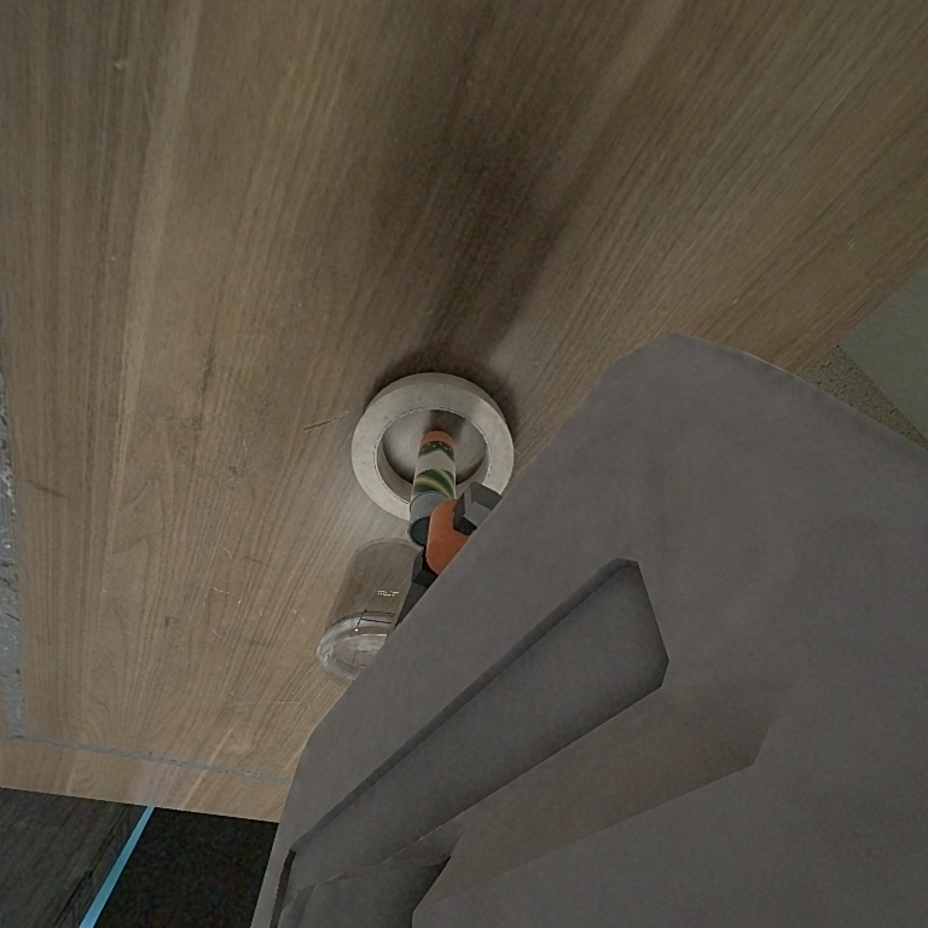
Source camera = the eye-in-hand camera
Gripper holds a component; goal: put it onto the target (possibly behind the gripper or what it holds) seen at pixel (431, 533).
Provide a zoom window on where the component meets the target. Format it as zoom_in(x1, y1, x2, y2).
zoom_in(370, 410, 560, 600)
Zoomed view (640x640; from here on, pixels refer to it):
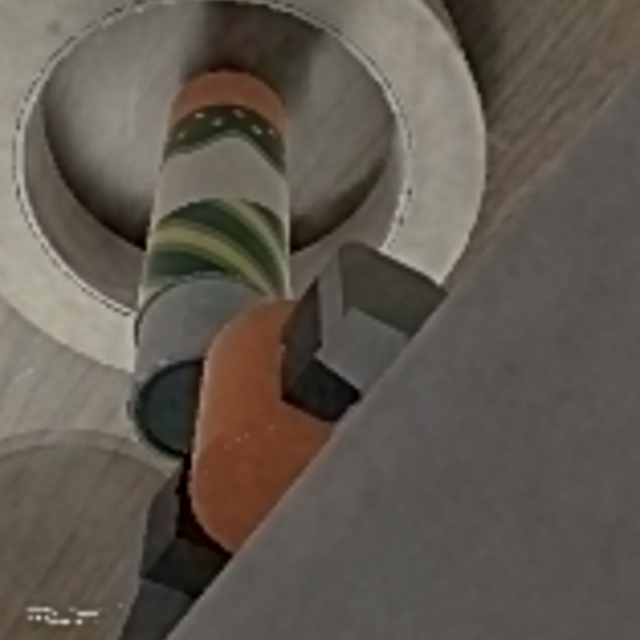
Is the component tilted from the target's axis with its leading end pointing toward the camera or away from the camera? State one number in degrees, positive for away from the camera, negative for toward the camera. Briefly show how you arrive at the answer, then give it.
Leading end at (298, 374)
20 mm back along its center line: (296, 473)
If it were straight, that would be at (301, 477)
The difference has a component of 3.4 px toward the camera
At about 5.72 px/mm, that's 3.4 / 5.72 = 0.6 mm
Its rear end leans asin(0.6 / 20) = 2° that way, so its leading end points away from the camera
So: 2
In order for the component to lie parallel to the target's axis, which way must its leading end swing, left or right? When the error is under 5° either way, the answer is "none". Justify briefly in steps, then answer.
Leading end at (298, 374)
20 mm back along its center line: (296, 473)
If it were straight, that would be at (301, 477)
The difference has a component of 5.6 px left
At about 7.88 px/mm, that's 5.6 / 7.88 = 0.7 mm
Its rear end leans asin(0.7 / 20) = 2° that way, so its leading end points right
So: none
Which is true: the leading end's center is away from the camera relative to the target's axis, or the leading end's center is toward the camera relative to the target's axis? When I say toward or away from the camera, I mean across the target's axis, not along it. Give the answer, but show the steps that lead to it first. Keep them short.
Leading end at (298, 374), target at (207, 413)
Gap along the axis ≈ 7.4 mm
Pushed straight on, it lands at (297, 341)
Its miss has a component of 72.9 px toward the camera
Scale that way ≈ 5.1 px/mm
Offset = 72.9 / 5.1 = 14.3 mm
So: toward
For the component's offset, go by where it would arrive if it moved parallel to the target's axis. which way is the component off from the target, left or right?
right
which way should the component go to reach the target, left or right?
left
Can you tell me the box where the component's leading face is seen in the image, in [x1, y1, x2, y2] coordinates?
[205, 298, 391, 445]
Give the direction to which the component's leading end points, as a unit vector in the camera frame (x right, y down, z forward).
[0.00, -0.48, 0.88]
